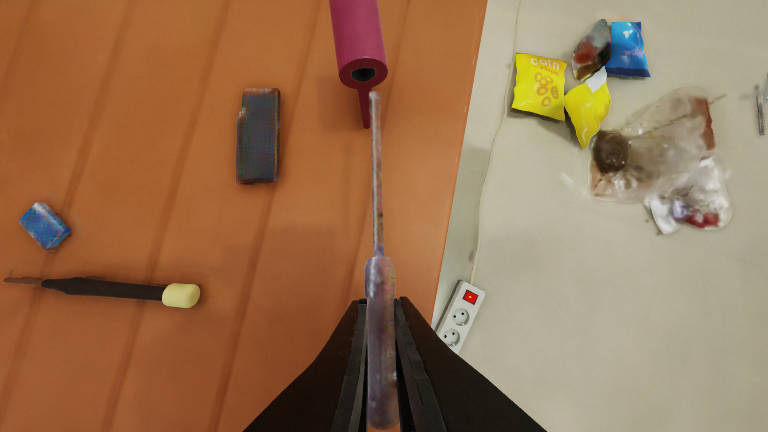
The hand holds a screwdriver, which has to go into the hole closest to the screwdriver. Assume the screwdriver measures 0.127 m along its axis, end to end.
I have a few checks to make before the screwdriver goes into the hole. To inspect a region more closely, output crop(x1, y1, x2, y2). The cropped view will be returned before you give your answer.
crop(300, 30, 430, 160)
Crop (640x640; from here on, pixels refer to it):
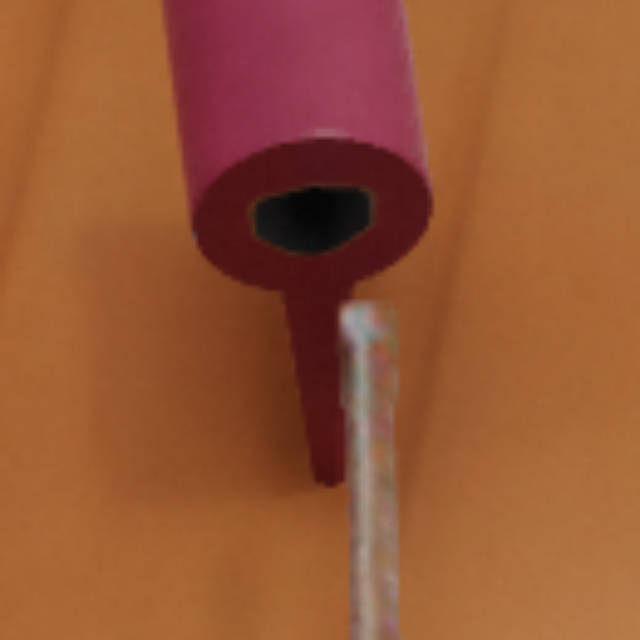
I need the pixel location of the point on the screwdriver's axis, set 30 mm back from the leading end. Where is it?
[375, 609]
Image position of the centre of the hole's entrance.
[313, 222]
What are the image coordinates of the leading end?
[366, 307]
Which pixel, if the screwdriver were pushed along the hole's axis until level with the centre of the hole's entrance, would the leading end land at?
[356, 237]
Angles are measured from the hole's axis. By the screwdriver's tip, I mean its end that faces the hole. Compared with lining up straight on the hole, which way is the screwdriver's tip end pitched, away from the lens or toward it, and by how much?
Away from the lens, 9°
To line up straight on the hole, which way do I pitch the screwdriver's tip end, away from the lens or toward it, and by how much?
Toward the lens, 9°
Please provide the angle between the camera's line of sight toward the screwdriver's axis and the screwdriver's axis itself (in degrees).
50 degrees
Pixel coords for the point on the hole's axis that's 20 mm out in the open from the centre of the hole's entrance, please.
[343, 437]
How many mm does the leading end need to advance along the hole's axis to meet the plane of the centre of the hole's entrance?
6.8 mm
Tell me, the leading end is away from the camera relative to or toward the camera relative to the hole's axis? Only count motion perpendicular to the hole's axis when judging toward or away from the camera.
Away
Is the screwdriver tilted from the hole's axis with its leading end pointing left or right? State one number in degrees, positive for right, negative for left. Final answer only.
6
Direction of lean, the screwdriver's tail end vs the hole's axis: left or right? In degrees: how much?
Left, 6 degrees
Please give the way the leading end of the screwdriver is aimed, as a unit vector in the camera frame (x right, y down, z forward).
[-0.03, -0.97, 0.24]
